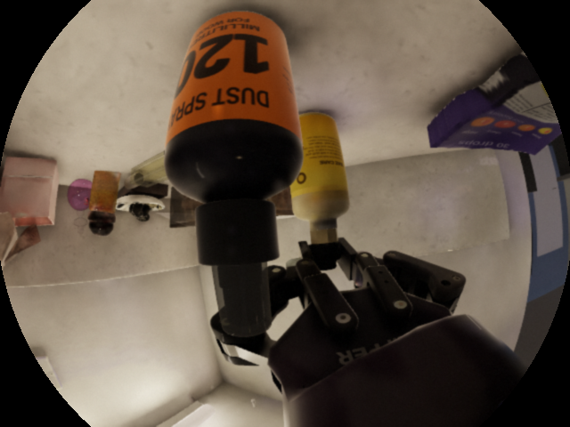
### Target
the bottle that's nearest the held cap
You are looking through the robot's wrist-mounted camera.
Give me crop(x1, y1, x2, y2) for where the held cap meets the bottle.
crop(270, 210, 370, 310)
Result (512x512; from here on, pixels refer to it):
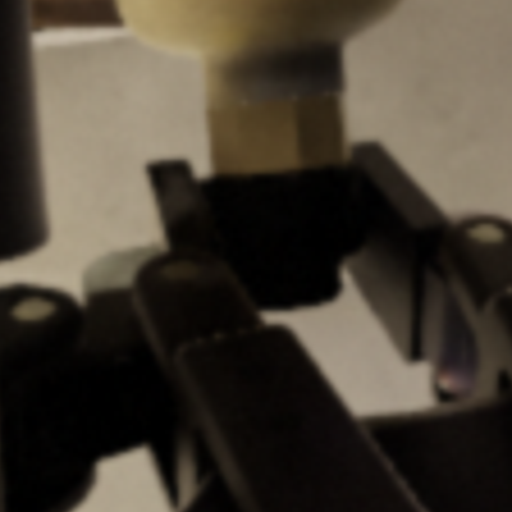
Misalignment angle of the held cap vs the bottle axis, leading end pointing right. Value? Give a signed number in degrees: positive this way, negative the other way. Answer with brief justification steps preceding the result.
Leading end at (272, 172)
20 mm back along its center line: (283, 297)
If it were straight, that would be at (283, 296)
The difference has a component of 0.3 px left
At about 6.32 px/mm, that's 0.3 / 6.32 = 0.0 mm
Its tail end leans asin(0.0 / 20) = 0° that way
So: 0
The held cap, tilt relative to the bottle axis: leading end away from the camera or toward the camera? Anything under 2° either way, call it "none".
none
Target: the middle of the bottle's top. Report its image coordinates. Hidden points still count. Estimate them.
(282, 166)
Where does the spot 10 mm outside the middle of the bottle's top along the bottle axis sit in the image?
(288, 230)
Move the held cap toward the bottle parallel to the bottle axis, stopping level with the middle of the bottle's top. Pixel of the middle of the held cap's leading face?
(272, 167)
